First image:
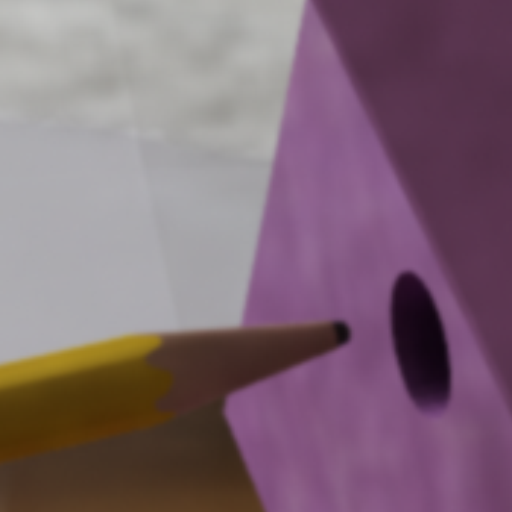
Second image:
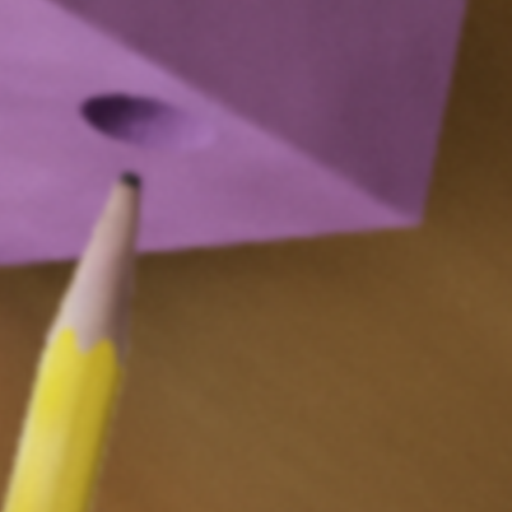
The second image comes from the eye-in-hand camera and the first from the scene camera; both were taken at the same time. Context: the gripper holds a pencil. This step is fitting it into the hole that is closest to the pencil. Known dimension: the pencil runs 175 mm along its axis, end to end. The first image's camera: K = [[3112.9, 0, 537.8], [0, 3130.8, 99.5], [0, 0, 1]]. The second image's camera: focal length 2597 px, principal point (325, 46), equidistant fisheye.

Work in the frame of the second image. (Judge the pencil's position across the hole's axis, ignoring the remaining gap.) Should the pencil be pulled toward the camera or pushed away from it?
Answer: pushed

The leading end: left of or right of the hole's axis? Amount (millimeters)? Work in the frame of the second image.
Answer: 0 mm

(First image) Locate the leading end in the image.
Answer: (351, 331)

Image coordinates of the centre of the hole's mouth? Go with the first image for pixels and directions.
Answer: (420, 346)

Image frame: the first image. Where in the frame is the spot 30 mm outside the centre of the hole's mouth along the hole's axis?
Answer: (61, 430)

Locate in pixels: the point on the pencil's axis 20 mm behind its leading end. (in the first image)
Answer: (109, 388)

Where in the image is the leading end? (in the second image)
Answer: (132, 172)

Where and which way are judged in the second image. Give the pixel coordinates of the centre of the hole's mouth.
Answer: (147, 123)

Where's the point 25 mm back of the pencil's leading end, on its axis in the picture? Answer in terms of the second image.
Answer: (58, 447)

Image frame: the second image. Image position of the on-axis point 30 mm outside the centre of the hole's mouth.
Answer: (67, 448)

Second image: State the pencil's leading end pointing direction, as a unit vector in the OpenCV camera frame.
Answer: [0.22, -0.90, 0.38]

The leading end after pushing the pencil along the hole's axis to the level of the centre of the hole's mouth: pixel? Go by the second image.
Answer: (147, 113)

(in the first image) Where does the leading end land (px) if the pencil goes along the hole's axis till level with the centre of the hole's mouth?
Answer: (415, 316)
